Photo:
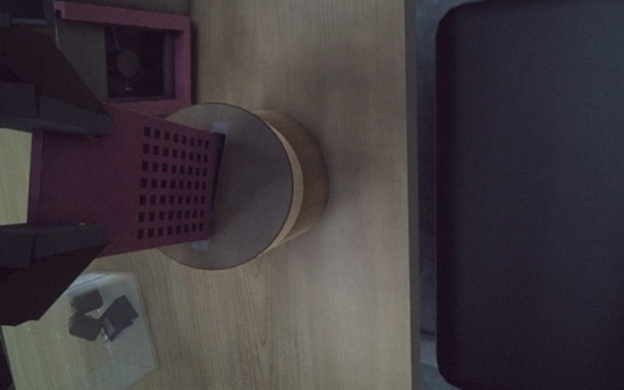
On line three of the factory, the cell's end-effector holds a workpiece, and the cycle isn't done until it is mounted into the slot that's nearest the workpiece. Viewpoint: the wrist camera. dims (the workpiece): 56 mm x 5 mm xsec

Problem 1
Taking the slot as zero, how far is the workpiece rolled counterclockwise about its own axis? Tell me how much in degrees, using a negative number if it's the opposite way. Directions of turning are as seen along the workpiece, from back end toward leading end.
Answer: 6

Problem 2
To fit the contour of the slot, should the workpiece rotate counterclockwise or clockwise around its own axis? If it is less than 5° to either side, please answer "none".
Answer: Clockwise

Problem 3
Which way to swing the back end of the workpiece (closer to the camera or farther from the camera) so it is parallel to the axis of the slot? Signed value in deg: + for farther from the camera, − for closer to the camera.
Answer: -10

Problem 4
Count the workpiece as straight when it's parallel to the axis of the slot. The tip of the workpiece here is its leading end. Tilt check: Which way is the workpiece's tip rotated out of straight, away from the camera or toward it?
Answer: The tip is rotated 10° toward the camera.
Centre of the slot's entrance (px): (210,186)
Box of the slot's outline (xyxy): [194, 131, 226, 240]
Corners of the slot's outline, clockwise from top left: (213,131), (226,133), (207,240), (194,238)
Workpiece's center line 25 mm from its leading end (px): (184,184)
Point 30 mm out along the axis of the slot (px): (189,185)
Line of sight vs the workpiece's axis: 29°
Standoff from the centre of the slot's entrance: 0.8 mm
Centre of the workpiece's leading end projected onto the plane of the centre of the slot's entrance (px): (210,186)
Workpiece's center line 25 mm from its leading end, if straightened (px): (192,185)
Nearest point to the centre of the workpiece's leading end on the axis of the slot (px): (209,186)
